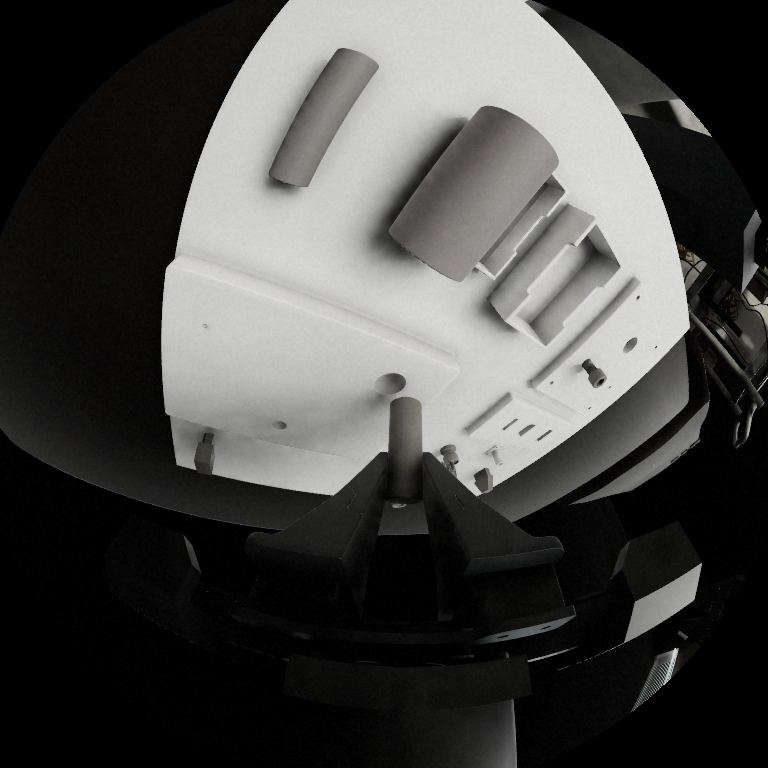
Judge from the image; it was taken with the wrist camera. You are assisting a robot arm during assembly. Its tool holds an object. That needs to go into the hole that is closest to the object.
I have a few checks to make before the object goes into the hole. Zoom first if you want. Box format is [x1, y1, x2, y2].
[300, 340, 490, 530]
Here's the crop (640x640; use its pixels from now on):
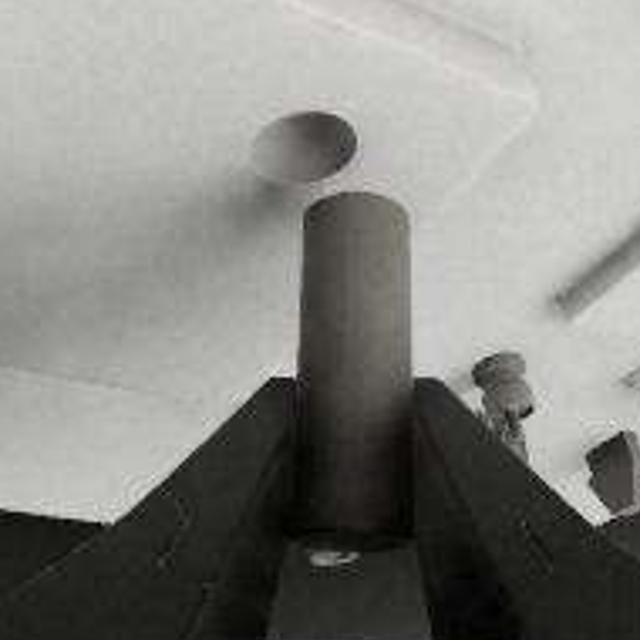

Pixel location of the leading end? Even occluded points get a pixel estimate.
[356, 217]

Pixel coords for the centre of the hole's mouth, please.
[303, 150]

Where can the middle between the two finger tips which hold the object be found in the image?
[365, 395]

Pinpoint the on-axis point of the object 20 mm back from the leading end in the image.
[355, 339]

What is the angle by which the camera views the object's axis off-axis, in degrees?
59°

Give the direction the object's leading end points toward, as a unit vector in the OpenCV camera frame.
[0.04, -0.82, 0.57]

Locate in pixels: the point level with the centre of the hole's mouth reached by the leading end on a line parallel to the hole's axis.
[342, 158]

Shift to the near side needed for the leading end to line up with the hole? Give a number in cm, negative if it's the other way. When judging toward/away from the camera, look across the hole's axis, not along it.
0.38

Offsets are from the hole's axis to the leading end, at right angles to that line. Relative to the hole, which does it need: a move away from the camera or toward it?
toward

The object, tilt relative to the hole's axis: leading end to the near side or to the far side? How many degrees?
Near side, 6°

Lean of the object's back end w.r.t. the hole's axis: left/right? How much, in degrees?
Left, 11°
